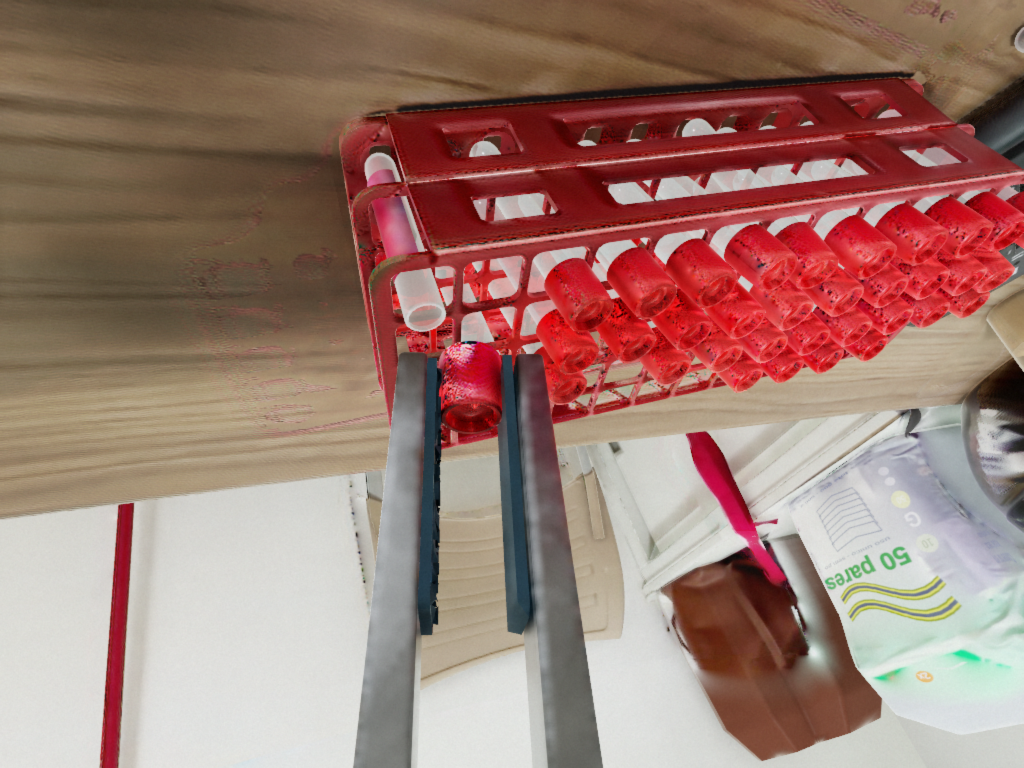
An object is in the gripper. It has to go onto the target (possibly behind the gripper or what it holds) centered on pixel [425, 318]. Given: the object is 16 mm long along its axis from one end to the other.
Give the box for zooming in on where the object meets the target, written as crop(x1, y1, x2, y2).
crop(300, 210, 600, 510)
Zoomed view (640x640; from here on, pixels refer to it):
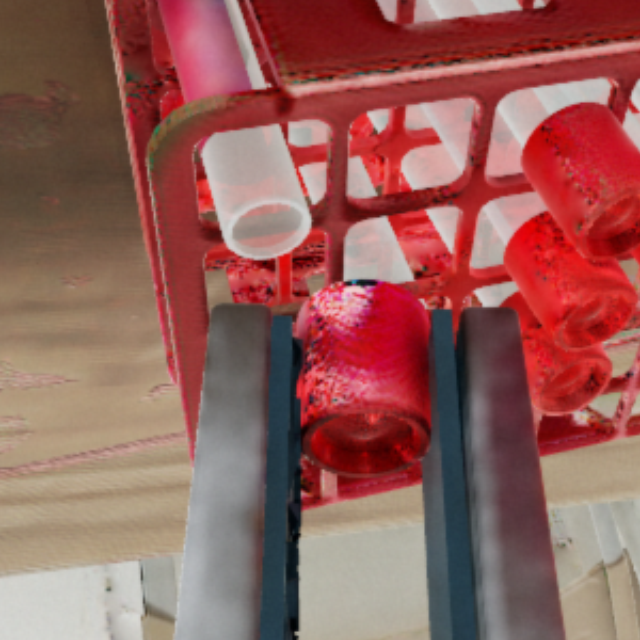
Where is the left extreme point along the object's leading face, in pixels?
(298, 328)
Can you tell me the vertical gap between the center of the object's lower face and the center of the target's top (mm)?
24.3 mm
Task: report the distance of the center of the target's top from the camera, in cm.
15.5 cm
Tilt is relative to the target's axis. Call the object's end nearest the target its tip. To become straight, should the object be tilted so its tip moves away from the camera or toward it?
It should be tilted so its tip moves toward the camera.
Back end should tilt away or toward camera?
away
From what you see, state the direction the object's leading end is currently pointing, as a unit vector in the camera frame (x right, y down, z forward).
[-0.06, -0.80, 0.60]
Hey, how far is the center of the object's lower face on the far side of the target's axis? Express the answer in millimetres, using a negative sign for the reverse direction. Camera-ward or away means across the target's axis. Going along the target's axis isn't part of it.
-8.6
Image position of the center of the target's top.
(268, 230)
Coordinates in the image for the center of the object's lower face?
(363, 320)
